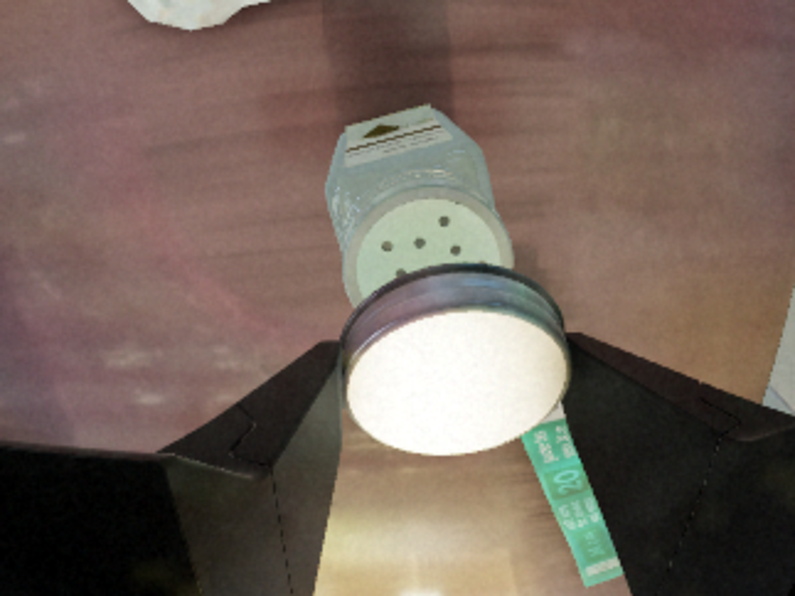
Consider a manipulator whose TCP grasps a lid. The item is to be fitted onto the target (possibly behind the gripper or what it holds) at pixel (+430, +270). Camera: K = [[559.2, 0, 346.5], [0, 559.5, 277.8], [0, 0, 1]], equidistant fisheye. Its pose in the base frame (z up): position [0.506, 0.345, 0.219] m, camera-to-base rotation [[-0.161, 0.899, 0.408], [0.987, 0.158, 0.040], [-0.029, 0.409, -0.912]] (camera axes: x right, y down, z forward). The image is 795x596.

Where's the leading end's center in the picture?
(452, 351)
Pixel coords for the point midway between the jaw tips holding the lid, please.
(440, 363)
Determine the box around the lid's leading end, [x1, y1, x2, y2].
[338, 260, 564, 419]
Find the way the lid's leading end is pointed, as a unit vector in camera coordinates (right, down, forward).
[0.04, -0.63, 0.78]
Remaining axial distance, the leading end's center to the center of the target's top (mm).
22 mm
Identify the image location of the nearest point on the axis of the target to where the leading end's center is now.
(442, 315)
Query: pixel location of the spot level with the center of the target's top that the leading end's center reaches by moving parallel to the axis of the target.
(439, 302)
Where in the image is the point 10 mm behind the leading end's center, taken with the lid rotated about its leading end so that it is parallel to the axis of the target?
(460, 380)
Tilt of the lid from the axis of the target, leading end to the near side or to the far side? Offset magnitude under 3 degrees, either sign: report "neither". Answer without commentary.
Near side
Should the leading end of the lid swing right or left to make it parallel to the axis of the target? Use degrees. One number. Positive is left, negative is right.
5
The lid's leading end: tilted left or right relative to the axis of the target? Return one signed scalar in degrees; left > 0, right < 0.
-5
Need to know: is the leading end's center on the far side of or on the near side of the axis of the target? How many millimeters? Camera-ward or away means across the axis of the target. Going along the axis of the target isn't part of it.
Far side, 8 mm
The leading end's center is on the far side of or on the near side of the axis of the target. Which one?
Far side
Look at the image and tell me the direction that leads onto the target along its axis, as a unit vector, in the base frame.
[0.00, 0.00, -1.00]
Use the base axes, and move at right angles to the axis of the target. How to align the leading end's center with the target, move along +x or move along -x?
-x
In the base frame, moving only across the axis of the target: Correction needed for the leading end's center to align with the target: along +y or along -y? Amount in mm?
-y, 4 mm
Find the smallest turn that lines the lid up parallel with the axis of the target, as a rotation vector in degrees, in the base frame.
[2, -15, 0]
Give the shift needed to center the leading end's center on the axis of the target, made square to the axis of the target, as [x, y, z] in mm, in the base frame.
[-7.5, -3.9, 0.0]
